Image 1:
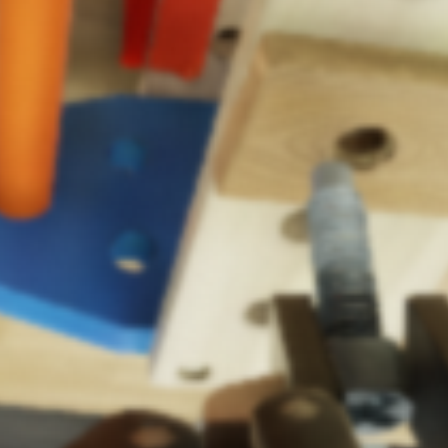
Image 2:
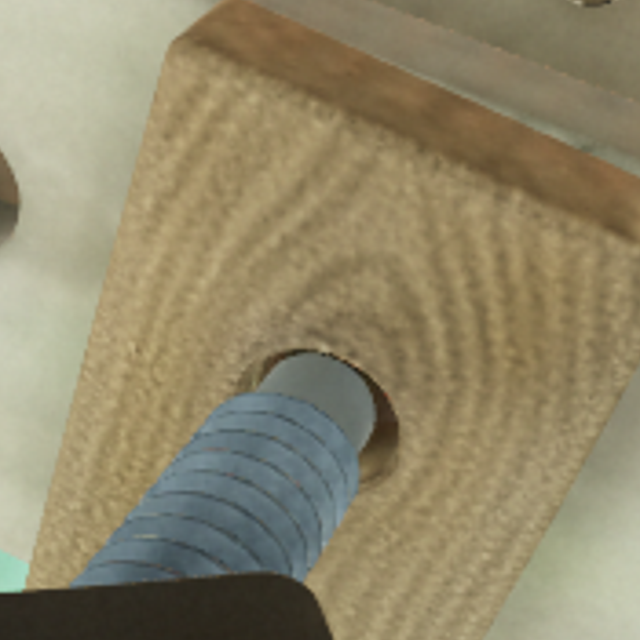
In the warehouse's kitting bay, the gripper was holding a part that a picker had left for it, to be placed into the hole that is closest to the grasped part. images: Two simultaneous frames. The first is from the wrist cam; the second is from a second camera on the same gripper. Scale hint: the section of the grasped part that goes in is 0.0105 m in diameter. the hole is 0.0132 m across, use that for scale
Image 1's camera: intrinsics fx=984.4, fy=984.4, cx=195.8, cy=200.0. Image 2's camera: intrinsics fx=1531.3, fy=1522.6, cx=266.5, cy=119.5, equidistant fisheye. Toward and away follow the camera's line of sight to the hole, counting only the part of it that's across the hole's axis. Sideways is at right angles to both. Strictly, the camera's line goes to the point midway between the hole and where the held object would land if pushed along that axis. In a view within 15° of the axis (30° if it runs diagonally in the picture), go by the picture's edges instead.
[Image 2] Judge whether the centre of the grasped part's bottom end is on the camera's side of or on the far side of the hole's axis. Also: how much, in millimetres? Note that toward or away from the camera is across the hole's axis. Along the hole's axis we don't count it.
8.7 mm to the camera's side
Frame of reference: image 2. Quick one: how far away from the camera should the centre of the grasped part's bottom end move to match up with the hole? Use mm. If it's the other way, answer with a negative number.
8.7
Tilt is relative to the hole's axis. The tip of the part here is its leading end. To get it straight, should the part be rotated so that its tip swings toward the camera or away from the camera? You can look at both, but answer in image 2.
Toward the camera
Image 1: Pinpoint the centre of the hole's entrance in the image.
(363, 149)
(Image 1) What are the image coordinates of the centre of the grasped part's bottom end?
(330, 172)
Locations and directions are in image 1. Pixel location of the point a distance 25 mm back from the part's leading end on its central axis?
(344, 277)
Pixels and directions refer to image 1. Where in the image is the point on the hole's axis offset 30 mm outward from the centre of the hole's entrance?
(392, 271)
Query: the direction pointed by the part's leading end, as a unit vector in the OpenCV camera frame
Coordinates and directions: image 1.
[-0.01, -0.79, 0.62]
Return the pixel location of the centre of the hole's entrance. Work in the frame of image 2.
(317, 423)
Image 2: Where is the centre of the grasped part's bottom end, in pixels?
(322, 401)
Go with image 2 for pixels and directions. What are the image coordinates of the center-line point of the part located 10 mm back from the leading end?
(269, 475)
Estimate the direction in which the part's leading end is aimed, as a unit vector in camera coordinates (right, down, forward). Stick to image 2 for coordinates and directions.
[0.37, -0.34, 0.86]
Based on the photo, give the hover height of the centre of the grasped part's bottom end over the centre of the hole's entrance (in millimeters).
7.6
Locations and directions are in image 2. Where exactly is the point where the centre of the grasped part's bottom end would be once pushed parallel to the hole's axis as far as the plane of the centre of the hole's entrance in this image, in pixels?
(357, 346)
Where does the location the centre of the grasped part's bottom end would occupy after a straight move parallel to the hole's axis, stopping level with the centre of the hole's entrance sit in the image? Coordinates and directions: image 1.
(324, 143)
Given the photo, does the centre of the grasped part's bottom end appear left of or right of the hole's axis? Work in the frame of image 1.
Left
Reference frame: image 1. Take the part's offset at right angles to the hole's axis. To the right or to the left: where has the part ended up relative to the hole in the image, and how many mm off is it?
To the left, 7.4 mm
